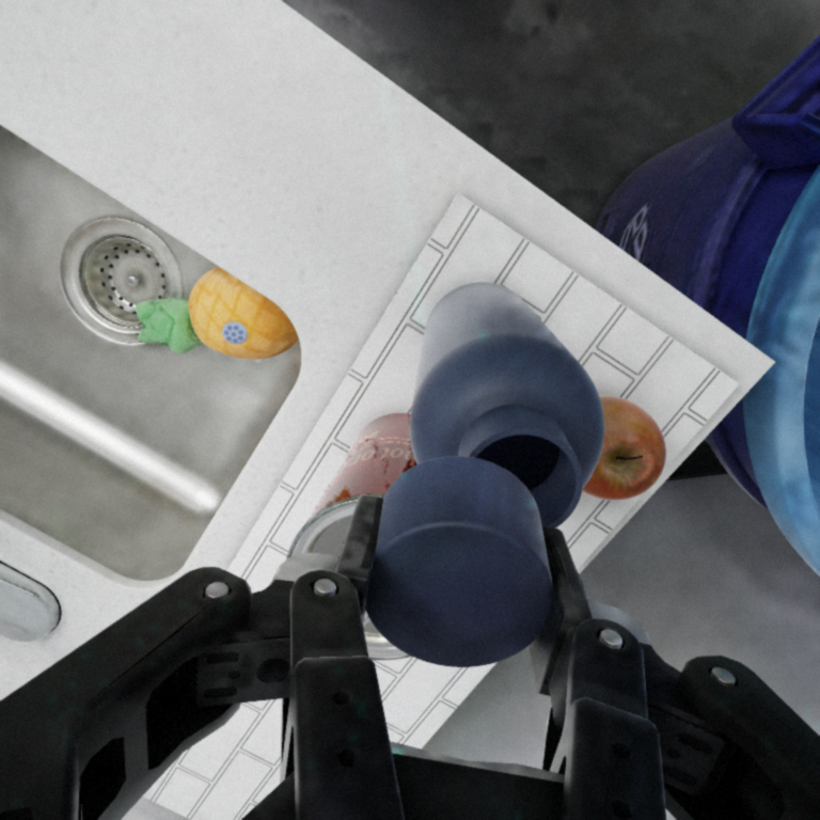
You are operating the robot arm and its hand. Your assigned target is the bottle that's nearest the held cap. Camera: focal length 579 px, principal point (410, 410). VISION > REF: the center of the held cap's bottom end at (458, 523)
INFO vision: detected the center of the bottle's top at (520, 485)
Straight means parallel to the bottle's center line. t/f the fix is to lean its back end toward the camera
true

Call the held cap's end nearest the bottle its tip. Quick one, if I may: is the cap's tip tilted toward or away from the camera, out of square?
Toward

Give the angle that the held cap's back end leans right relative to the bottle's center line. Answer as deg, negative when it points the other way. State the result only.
-3

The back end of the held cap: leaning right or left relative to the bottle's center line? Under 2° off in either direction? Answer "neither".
Left
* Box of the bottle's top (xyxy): [460, 428, 582, 538]
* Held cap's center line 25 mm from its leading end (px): (456, 591)
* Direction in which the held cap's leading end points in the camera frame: [0.09, -0.43, 0.90]
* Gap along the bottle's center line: 22.7 mm
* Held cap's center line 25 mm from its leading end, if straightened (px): (460, 581)
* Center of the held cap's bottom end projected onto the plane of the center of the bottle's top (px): (456, 485)
